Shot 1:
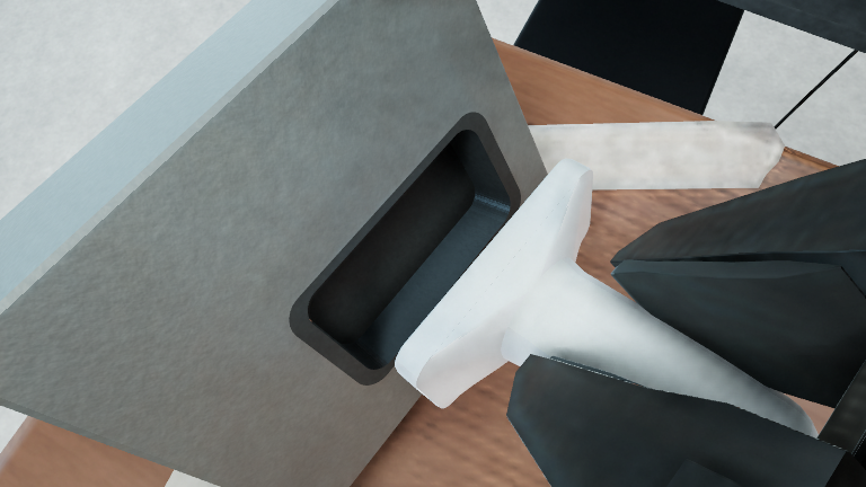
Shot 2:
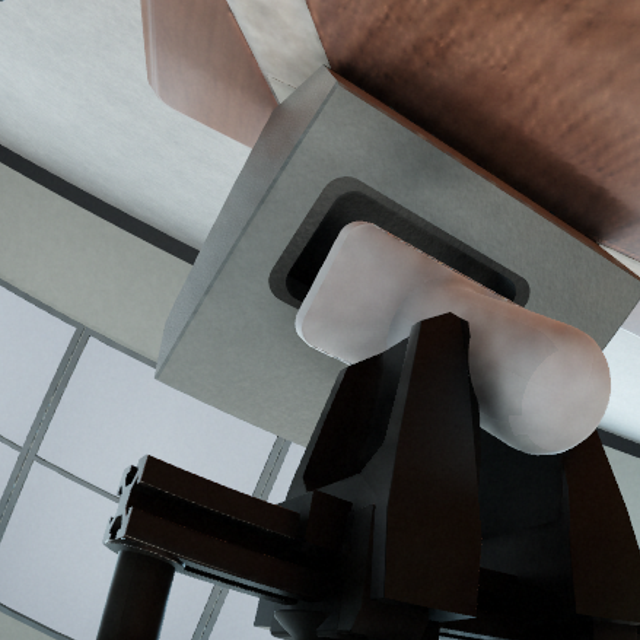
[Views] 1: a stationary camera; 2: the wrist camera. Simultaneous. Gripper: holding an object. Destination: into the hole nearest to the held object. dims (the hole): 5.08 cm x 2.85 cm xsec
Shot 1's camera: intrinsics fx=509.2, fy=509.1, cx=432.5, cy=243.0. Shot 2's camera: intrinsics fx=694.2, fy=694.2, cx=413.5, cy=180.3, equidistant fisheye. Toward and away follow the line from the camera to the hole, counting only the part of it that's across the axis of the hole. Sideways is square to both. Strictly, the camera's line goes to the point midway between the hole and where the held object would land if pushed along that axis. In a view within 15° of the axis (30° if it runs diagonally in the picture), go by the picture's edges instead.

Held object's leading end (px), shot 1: (493, 278)
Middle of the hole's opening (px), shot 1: (422, 252)
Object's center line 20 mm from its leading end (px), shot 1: (586, 342)
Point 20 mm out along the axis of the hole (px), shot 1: (490, 288)
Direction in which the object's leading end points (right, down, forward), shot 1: [-0.73, -0.50, 0.47]
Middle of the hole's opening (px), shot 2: (405, 289)
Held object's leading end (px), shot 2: (417, 323)
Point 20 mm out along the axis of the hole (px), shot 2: (426, 329)
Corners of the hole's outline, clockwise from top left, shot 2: (346, 182), (523, 287), (456, 379), (277, 289)
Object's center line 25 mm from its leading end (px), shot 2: (477, 354)
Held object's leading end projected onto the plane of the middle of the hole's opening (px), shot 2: (398, 285)
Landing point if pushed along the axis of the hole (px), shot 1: (428, 245)

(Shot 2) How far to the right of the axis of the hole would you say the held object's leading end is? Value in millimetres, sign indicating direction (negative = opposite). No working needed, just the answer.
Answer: -1

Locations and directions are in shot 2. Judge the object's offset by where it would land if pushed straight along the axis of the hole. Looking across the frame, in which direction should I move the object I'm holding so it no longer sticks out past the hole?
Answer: To the right.

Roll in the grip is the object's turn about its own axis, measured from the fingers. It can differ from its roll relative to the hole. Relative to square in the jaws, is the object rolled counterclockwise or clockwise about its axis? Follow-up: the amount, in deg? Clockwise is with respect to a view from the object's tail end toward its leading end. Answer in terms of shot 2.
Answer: 0°

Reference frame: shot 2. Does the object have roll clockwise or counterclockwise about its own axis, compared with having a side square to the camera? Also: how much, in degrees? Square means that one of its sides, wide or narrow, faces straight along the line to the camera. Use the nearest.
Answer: 1° counterclockwise

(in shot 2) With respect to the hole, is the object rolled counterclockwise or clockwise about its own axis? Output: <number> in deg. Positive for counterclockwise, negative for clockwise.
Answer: 0

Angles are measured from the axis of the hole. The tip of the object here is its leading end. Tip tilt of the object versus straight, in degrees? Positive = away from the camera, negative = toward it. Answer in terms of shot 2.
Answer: +8°

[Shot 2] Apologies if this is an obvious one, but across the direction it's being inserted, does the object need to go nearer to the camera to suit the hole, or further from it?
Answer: further

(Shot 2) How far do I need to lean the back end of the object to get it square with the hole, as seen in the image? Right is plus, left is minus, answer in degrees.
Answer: -16°

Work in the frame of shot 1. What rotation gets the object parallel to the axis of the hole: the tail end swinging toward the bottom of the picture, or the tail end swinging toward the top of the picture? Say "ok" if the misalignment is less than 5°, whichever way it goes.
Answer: Up
